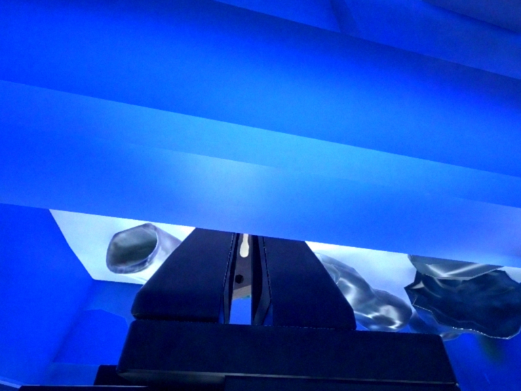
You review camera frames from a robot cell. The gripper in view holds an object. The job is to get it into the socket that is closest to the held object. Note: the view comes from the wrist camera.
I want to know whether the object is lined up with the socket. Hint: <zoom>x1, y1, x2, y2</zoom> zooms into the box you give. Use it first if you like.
<zoom>190, 210, 290, 310</zoom>
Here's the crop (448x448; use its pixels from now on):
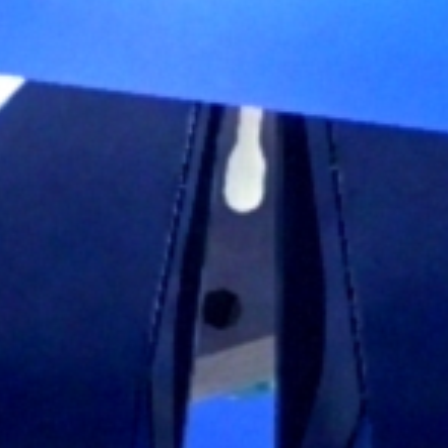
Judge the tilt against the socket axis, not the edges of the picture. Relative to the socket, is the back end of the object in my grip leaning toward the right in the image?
No
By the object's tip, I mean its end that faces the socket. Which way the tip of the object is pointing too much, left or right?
It points too much to the right.
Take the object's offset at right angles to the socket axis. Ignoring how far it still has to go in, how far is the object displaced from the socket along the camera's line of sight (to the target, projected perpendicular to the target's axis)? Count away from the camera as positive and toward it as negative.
+7.4 mm
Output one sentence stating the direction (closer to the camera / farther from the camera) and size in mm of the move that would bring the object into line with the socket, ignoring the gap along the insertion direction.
Move it 7.4 mm closer to the camera.
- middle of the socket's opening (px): (221, 308)
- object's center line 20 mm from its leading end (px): (249, 121)
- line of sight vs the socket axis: 23°
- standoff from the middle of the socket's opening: 15.4 mm
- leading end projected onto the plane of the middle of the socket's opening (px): (225, 256)
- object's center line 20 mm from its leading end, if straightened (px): (268, 128)
